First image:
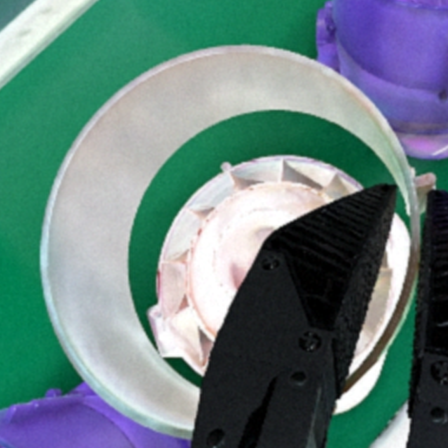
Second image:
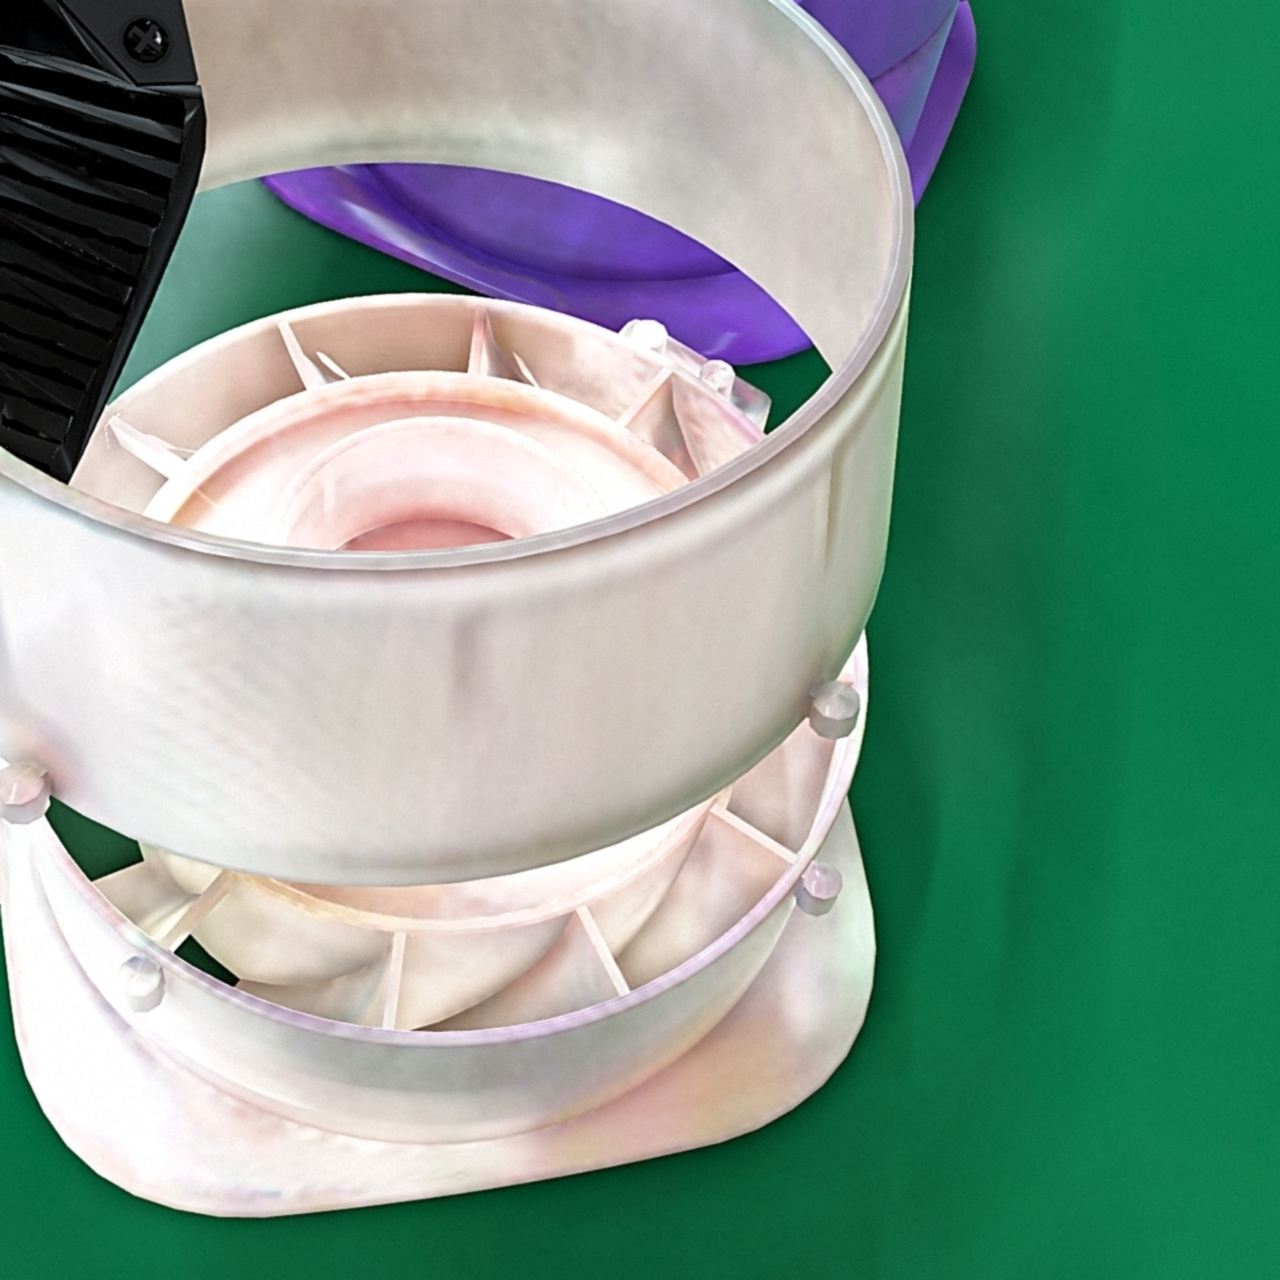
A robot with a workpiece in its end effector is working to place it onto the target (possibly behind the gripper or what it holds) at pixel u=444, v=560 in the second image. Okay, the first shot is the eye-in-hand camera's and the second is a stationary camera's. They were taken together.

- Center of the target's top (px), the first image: (261, 256)
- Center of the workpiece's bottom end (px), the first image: (262, 249)
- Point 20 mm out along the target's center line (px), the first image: (249, 244)
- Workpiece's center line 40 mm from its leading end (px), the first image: (225, 232)
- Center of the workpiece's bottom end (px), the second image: (398, 469)
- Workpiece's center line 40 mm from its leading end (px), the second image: (391, 229)
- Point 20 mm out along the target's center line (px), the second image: (450, 476)
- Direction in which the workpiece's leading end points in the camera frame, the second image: [-0.07, 0.62, 0.78]
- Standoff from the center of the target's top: 21.8 mm
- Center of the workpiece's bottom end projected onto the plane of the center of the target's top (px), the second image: (395, 561)
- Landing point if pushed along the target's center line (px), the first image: (274, 261)
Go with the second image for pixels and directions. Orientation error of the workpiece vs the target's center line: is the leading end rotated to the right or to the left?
Right
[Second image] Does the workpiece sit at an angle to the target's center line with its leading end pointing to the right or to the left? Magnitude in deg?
Right, 3°
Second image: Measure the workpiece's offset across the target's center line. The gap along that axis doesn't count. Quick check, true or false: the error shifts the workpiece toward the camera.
True
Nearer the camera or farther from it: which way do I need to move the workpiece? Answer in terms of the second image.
Farther from it.
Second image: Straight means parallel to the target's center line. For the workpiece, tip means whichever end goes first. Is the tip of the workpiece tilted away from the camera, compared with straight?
No
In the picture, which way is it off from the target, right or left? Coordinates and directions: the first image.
right
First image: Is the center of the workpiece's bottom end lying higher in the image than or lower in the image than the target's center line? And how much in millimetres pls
Lower, 2.8 mm
